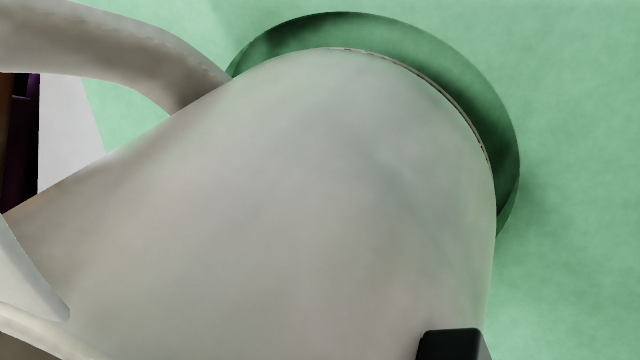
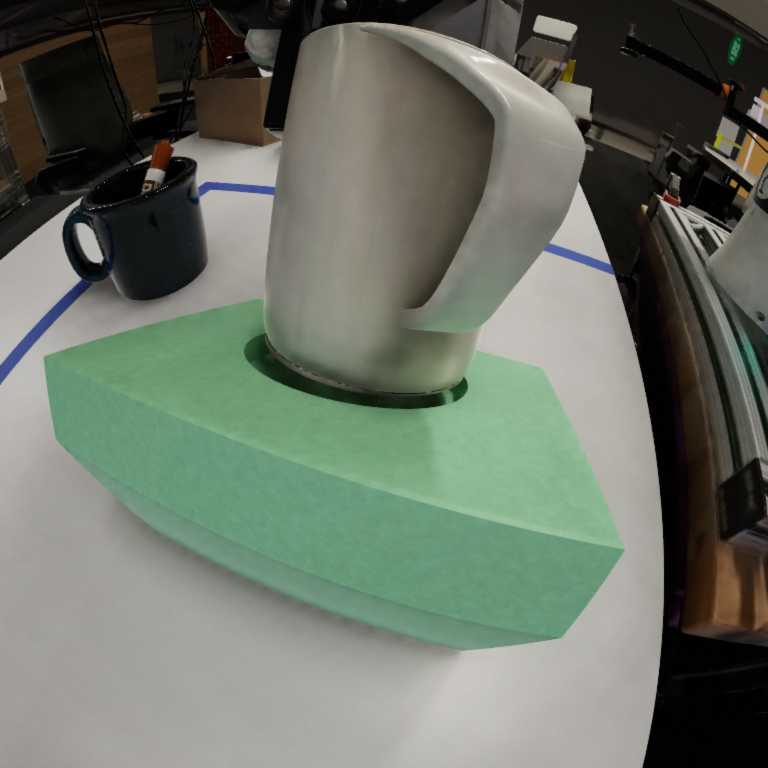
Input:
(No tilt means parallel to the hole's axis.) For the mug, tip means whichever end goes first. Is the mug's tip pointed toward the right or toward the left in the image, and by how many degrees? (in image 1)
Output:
Toward the right, 4°
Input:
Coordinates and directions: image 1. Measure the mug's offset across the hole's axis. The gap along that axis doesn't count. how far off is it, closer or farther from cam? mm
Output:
farther, 5 mm
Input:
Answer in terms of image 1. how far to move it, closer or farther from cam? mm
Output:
closer, 5 mm
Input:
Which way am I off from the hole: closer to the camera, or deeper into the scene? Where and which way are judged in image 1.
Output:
Deeper into the scene.
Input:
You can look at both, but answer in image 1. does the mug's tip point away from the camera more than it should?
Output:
yes
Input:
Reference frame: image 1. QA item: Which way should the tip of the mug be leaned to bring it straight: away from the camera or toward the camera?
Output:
The tip should be leaned 5° toward the camera.
